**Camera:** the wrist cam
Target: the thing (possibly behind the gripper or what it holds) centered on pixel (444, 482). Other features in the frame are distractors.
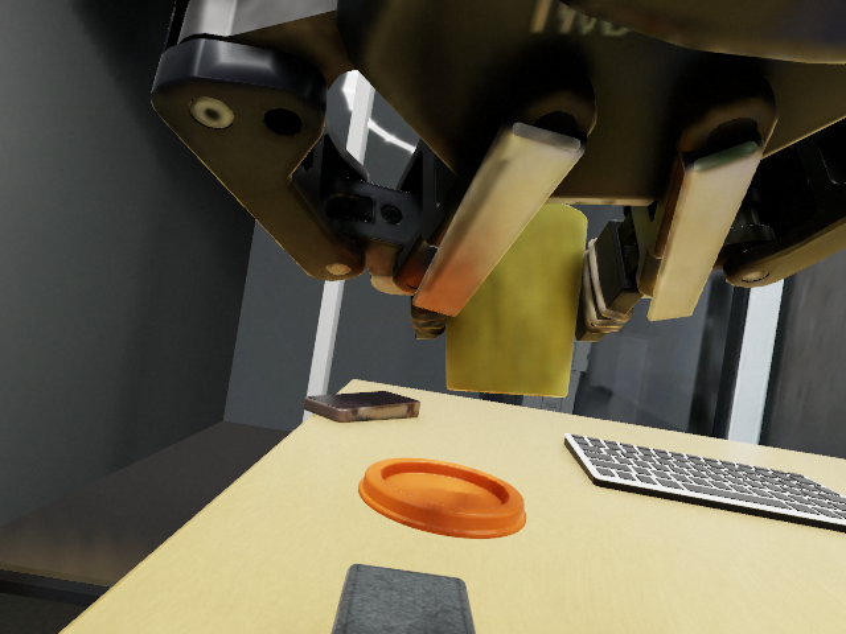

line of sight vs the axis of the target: 72.9°
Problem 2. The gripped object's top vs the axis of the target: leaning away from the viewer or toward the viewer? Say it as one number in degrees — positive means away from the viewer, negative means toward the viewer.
7.7
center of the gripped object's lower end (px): [505, 393]
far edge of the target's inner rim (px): [450, 465]
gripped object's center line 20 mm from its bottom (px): [508, 328]
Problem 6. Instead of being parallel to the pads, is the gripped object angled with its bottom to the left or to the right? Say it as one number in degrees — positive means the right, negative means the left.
-3.4
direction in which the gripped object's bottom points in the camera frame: [-0.07, 0.99, -0.14]
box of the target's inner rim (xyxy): [382, 462, 507, 508]
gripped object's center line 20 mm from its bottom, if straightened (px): [516, 328]
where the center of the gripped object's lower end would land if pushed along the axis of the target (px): [489, 492]
